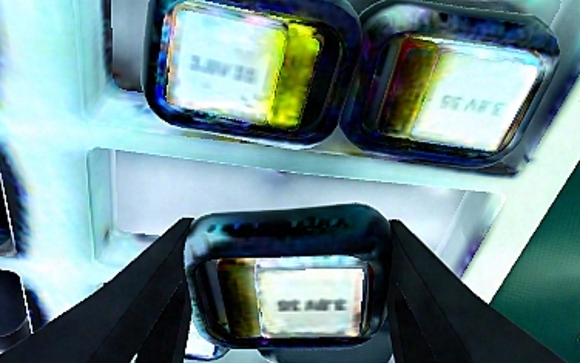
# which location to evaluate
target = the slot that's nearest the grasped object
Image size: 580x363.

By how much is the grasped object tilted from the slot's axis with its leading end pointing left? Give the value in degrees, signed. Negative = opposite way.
-1
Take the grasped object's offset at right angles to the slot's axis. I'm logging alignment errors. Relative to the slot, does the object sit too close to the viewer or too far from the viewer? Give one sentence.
It sits too close to the viewer.
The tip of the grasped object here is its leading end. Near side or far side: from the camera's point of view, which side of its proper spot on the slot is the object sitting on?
Near side
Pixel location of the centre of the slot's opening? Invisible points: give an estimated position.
(286, 234)
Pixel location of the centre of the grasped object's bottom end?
(286, 257)
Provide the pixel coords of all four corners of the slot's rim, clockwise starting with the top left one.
(78, 145), (505, 194), (448, 303), (95, 268)
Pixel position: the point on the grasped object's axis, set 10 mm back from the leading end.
(285, 290)
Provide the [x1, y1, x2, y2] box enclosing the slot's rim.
[78, 145, 505, 303]
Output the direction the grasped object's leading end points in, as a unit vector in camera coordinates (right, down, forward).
[0.02, -0.52, 0.85]
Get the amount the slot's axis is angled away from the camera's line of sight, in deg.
47°
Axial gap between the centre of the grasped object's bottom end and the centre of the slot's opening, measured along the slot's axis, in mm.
17.8 mm
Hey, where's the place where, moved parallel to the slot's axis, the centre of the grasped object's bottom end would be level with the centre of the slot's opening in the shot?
(287, 208)
